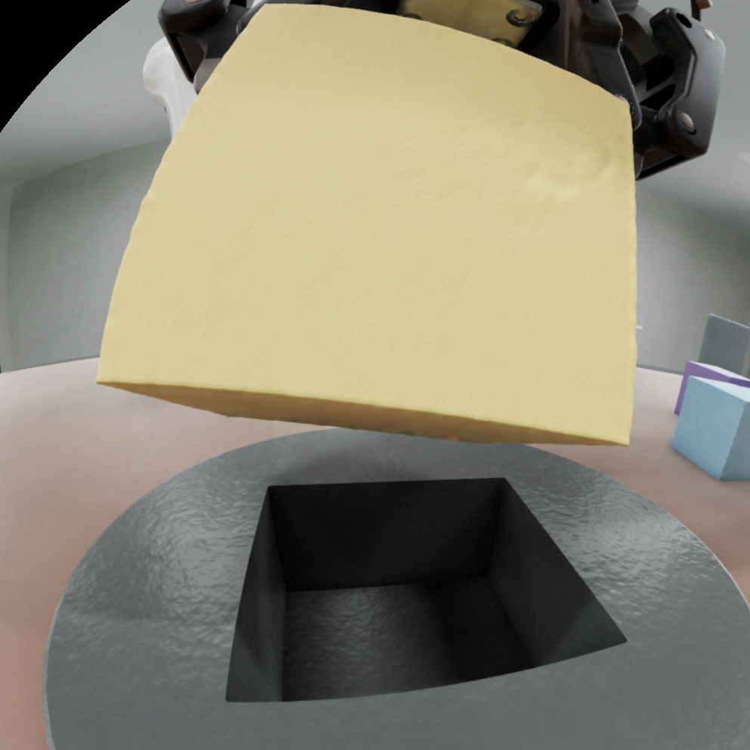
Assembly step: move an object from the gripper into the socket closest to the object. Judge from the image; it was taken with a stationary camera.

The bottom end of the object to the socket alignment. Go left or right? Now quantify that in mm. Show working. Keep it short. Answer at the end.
Leading end at (358, 423), socket at (409, 554)
Gap along the axis ≈ 26.6 mm
Pushed straight in, it lands at (361, 552)
Its miss has a component of 47.7 px left
Scale that way ≈ 5.03 px/mm
Offset = 47.7 / 5.03 = 9.5 mm
Answer: right, 9.5 mm

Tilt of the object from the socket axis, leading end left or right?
left

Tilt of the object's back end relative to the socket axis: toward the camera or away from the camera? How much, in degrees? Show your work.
If it were straight, the object would be seen about 70° from end-on
It's seen about 93° from end-on
Its back end leans 93 - 70 = 23° away from the camera, so its leading end points toward the camera
Answer: away, 23°

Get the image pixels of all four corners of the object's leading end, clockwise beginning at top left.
(91, 384), (632, 447), (473, 443), (226, 417)

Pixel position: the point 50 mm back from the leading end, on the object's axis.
(405, 175)

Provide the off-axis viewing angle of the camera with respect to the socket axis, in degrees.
52°

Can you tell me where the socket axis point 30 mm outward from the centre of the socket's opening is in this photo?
(416, 407)

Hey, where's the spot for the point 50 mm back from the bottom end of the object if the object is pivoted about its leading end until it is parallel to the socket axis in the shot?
(386, 121)

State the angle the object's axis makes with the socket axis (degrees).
23°
